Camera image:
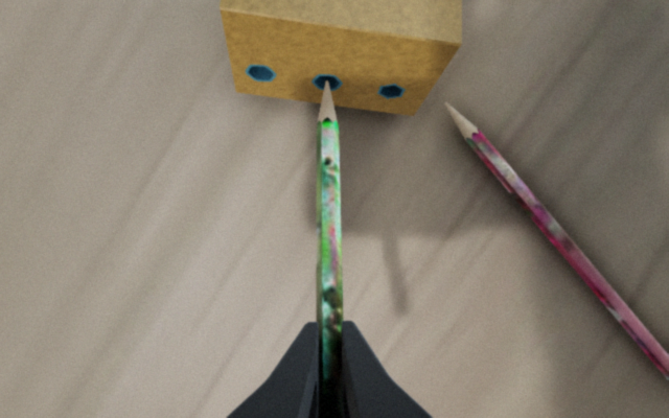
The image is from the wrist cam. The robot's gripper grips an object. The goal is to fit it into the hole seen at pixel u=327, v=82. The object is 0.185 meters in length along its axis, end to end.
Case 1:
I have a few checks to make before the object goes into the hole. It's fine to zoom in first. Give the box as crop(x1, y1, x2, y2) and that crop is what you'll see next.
crop(260, 20, 420, 180)
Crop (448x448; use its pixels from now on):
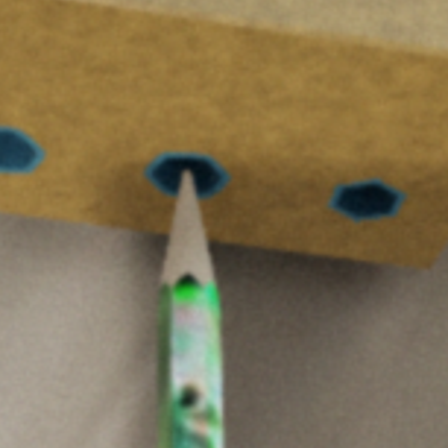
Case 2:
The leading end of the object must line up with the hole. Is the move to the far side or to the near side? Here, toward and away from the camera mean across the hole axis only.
Far side
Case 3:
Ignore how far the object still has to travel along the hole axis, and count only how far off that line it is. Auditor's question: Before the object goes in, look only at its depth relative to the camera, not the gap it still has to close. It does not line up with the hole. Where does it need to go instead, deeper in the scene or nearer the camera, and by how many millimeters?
Deeper in the scene, 9.3 mm
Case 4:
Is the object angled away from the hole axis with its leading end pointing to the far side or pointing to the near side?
Far side
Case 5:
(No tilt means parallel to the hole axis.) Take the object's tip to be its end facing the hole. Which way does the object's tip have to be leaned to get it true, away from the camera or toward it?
Toward
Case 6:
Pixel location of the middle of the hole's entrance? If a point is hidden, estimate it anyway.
[187, 175]
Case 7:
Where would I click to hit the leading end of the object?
[186, 172]
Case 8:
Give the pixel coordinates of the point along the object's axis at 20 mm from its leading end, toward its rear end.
[188, 304]
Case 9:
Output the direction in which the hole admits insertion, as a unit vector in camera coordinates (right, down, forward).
[0.08, -0.96, 0.26]
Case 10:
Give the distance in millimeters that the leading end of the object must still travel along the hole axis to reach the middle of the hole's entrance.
5.3 mm
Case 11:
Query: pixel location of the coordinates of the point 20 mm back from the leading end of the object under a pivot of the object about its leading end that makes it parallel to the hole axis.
[173, 315]
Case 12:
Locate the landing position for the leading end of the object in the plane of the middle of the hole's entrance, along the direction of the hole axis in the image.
[190, 136]
